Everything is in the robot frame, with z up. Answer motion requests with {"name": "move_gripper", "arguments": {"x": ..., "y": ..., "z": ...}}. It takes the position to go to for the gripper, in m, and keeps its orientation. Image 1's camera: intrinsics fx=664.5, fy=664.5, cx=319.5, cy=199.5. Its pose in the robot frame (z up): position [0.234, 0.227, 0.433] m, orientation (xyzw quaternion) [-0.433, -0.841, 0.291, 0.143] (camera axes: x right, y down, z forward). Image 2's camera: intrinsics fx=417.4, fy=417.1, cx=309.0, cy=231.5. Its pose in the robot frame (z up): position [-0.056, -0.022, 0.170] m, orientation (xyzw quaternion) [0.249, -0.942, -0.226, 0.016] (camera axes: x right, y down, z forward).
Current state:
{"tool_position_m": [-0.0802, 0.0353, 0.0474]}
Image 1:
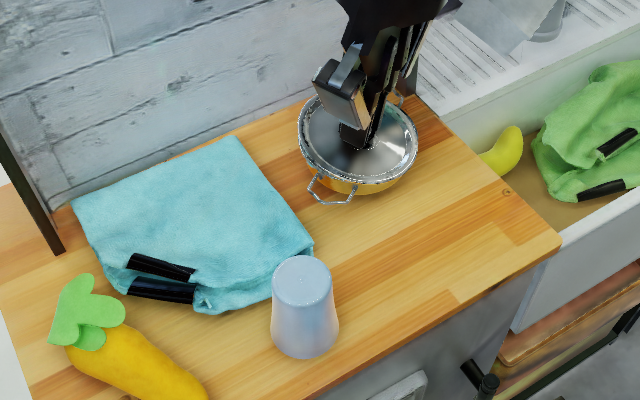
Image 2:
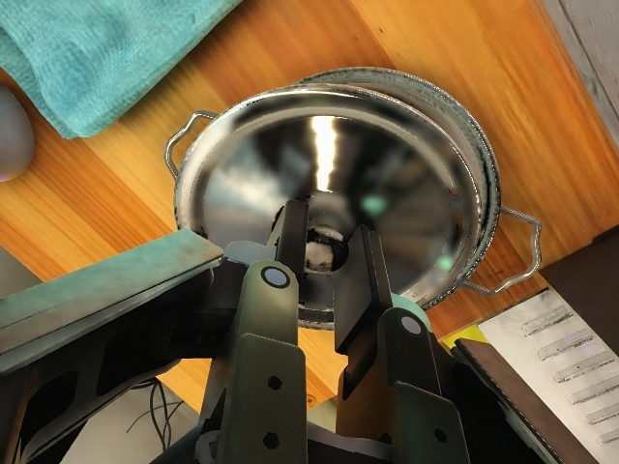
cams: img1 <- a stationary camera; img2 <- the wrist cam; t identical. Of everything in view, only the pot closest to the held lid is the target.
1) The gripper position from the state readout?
[-0.0802, 0.0353, 0.0474]
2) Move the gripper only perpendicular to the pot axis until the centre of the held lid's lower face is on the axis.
{"name": "move_gripper", "arguments": {"x": -0.0899, "y": 0.0298, "z": 0.0474}}
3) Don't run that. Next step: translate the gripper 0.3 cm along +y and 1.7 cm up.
{"name": "move_gripper", "arguments": {"x": -0.0802, "y": 0.0383, "z": 0.0644}}
